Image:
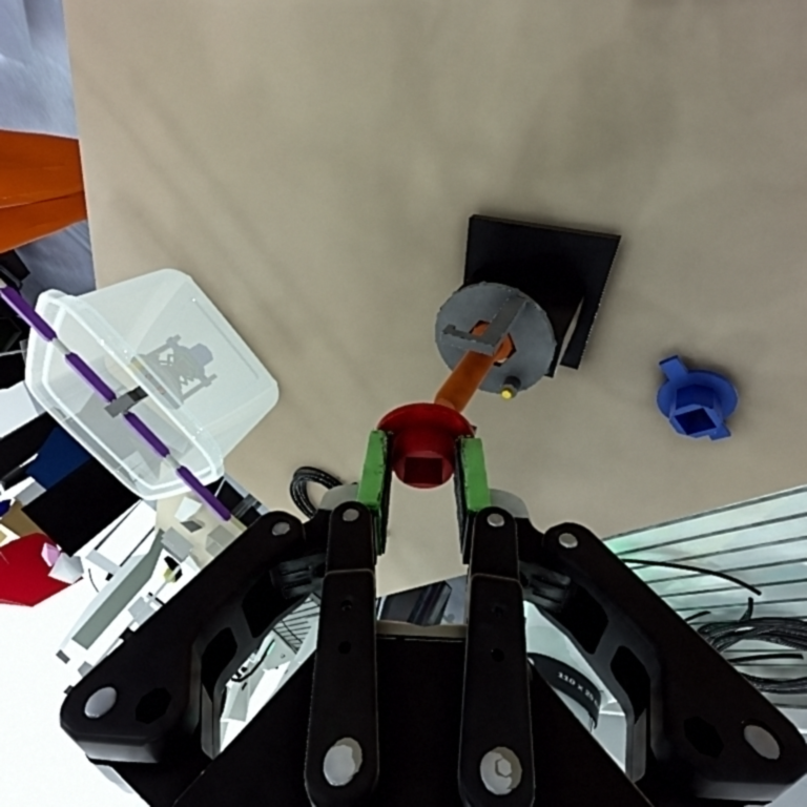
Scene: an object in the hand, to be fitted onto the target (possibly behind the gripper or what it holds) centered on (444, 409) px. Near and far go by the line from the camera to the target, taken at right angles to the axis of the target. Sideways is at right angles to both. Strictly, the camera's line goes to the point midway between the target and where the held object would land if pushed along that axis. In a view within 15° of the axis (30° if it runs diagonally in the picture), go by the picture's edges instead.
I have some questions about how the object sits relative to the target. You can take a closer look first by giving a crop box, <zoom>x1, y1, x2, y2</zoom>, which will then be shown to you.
<zoom>320, 370, 500, 550</zoom>
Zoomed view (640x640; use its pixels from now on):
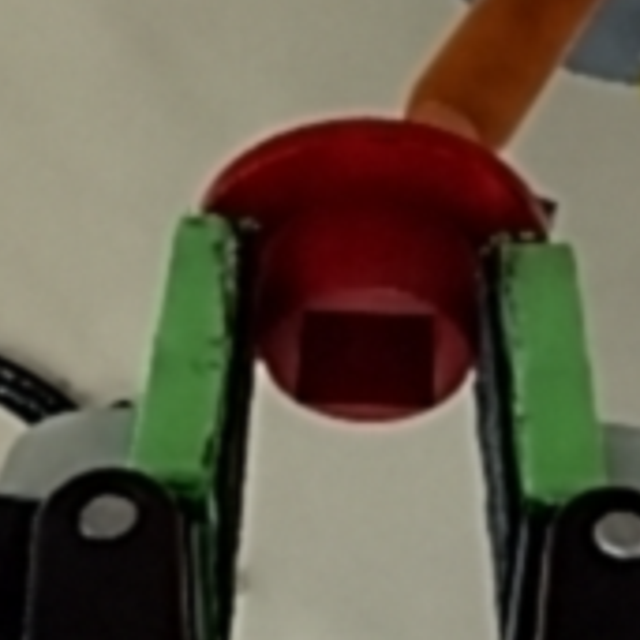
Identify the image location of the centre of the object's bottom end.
(369, 249)
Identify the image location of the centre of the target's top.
(442, 141)
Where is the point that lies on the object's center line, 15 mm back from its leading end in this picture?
(367, 352)
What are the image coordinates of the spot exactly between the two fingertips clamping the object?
(367, 311)
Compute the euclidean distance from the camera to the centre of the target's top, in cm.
18.1 cm
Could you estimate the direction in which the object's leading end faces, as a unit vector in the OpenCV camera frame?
[0.06, -0.65, 0.76]
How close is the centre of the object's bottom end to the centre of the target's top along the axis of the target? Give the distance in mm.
21 mm
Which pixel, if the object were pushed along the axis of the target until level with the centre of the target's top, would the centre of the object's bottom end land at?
(444, 140)
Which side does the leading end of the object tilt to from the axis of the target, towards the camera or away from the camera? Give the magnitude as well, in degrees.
Away, 10.2°
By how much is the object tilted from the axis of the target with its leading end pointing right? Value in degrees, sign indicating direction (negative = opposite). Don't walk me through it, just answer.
-22.9
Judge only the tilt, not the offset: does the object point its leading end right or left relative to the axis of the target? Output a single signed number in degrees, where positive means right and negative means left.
-22.9
